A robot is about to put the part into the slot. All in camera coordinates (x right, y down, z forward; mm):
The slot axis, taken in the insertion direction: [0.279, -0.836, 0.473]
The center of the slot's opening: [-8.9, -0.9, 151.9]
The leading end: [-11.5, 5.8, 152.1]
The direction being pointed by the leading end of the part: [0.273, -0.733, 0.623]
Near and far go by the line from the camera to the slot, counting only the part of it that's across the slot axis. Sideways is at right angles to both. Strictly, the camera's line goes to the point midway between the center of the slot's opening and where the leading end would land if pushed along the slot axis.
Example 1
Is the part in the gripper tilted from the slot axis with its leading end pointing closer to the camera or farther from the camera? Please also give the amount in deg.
10° farther
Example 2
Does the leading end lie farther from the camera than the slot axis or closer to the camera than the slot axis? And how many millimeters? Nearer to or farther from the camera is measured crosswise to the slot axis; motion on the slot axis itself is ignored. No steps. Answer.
4 mm farther
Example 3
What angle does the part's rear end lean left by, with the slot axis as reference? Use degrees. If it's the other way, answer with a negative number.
2
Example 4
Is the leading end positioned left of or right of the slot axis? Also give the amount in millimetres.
0 mm
